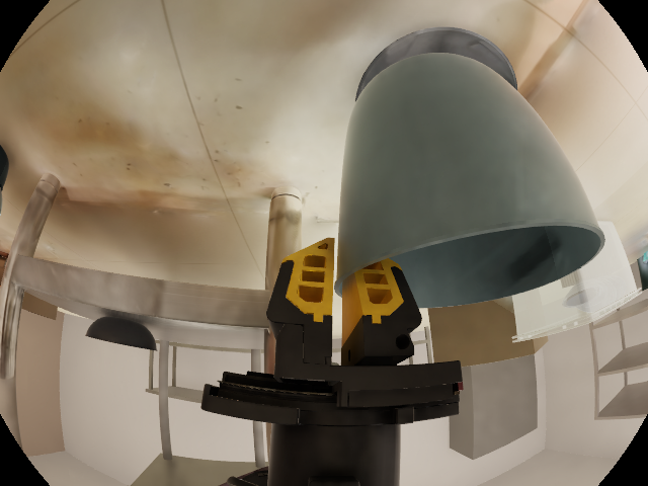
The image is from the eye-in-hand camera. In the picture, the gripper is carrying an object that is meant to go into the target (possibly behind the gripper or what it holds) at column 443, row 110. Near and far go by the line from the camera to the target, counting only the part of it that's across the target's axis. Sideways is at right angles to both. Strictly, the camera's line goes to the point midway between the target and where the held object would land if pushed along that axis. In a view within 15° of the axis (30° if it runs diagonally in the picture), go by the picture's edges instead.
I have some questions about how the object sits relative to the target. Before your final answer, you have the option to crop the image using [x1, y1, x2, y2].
[190, 0, 560, 370]
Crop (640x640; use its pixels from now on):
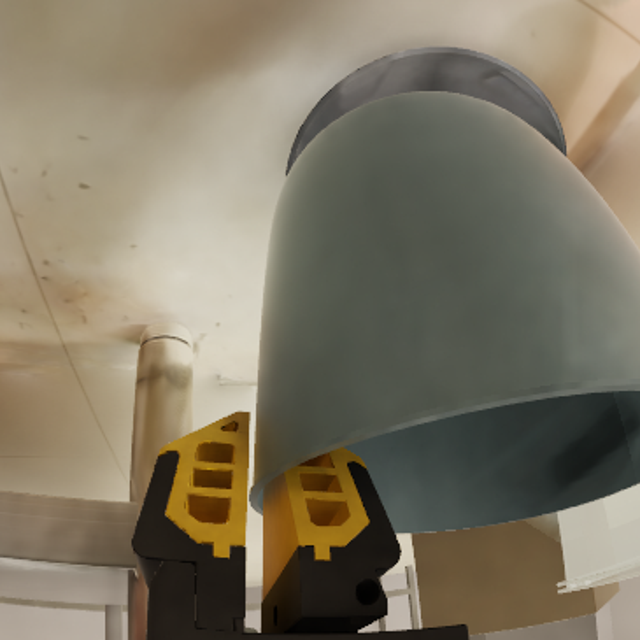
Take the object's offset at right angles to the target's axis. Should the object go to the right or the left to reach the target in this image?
The right
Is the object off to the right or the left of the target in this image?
The left
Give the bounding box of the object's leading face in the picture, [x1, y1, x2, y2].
[278, 90, 553, 306]
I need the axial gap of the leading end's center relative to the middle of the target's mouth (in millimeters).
26.2 mm
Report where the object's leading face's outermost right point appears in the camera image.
[551, 170]
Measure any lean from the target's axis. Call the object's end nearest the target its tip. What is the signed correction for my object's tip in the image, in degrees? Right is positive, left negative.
-5.0°
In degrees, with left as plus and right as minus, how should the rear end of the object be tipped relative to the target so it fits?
-5.0°
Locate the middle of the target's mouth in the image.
[438, 191]
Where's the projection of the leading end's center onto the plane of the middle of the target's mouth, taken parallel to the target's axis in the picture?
[408, 191]
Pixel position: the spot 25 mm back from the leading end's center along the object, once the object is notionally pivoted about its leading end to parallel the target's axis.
[438, 251]
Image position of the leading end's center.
[423, 219]
